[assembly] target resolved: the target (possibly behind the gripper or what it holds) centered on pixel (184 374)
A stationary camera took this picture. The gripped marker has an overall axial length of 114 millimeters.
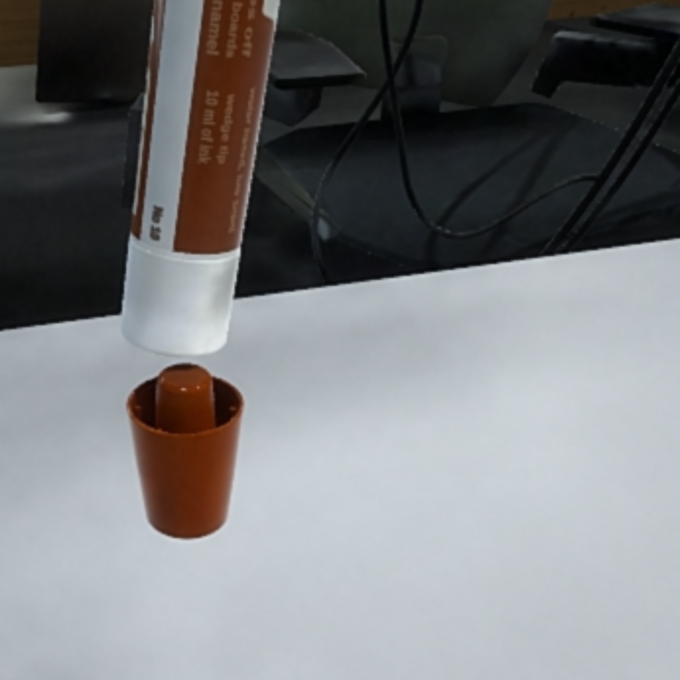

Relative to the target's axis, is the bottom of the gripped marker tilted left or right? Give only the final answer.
Left
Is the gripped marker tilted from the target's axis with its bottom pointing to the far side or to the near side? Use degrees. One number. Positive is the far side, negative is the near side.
-5
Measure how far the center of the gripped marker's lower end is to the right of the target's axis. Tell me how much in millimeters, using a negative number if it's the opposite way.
-1.7
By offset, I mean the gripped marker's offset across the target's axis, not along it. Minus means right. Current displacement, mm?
1.7 mm
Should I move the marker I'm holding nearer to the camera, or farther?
I should move it nearer.
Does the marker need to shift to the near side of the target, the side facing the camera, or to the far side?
near
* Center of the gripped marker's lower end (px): [173, 334]
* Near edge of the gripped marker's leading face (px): [173, 357]
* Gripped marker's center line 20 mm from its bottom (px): [188, 219]
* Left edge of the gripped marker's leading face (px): [120, 329]
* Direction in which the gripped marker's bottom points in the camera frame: [-0.10, 0.89, 0.43]
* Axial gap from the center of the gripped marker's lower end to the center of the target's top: 2.6 mm
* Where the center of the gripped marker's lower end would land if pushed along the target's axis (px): [173, 348]
